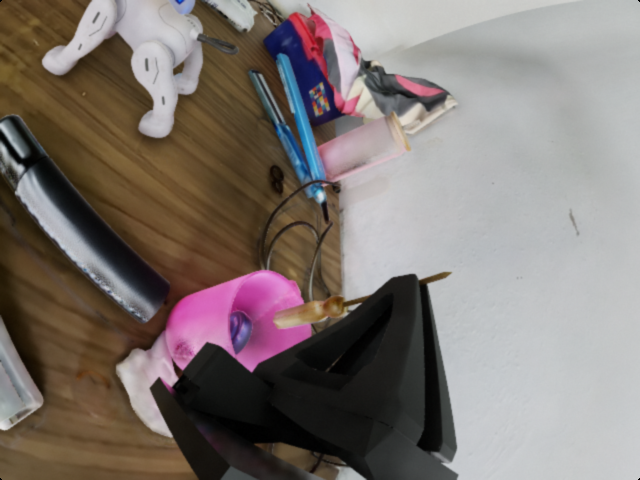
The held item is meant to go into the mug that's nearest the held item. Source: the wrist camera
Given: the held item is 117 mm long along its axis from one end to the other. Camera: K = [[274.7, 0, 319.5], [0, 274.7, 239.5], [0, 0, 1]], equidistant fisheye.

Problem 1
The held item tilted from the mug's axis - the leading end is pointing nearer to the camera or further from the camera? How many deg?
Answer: Further, 9 degrees

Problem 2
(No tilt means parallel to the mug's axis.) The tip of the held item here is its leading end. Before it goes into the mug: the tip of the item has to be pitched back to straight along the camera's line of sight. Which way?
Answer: Toward the lens

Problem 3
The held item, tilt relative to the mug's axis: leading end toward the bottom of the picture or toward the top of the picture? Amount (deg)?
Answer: Down, 3 degrees

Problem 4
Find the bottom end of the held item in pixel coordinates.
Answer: (278, 320)

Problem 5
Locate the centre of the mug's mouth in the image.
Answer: (276, 329)

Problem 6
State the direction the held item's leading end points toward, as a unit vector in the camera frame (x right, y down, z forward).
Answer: [-0.73, 0.34, 0.59]

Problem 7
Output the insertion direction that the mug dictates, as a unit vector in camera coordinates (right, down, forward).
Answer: [-0.83, 0.28, 0.48]

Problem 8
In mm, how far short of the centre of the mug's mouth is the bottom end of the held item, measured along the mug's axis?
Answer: 3.1 mm

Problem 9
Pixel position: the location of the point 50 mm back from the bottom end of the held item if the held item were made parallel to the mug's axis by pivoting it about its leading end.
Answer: (343, 310)

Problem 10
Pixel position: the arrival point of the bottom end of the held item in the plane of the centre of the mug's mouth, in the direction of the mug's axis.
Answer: (274, 321)

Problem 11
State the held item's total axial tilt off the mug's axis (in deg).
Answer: 10 degrees
